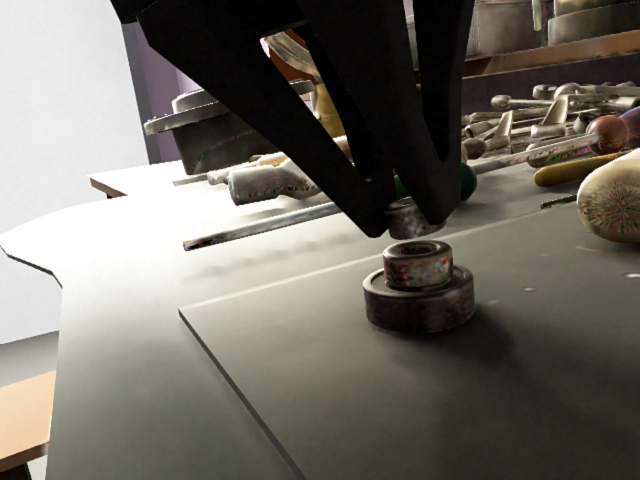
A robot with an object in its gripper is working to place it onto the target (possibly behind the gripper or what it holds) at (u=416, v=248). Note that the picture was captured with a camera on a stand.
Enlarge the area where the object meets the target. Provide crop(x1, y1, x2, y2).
crop(350, 170, 480, 300)
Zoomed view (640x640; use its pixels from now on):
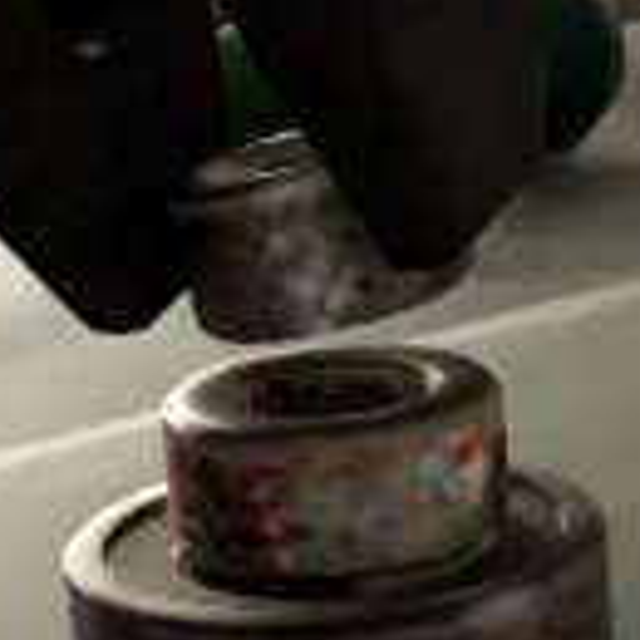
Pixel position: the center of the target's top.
x=327, y=385
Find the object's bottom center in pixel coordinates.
x=338, y=303
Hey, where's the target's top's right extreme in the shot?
x=502, y=370
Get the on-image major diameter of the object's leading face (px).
288 px
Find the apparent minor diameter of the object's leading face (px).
58 px
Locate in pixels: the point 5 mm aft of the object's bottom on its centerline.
x=316, y=218
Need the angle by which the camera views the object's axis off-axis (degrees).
78°
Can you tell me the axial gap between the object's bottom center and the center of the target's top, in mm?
4 mm
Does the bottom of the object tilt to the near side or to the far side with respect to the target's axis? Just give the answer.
Near side
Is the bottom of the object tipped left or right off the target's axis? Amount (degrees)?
Right, 9°
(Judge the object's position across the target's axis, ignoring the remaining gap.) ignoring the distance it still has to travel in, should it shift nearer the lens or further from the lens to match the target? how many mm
nearer the lens, 2 mm
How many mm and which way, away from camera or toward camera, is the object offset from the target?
2 mm away from the camera.
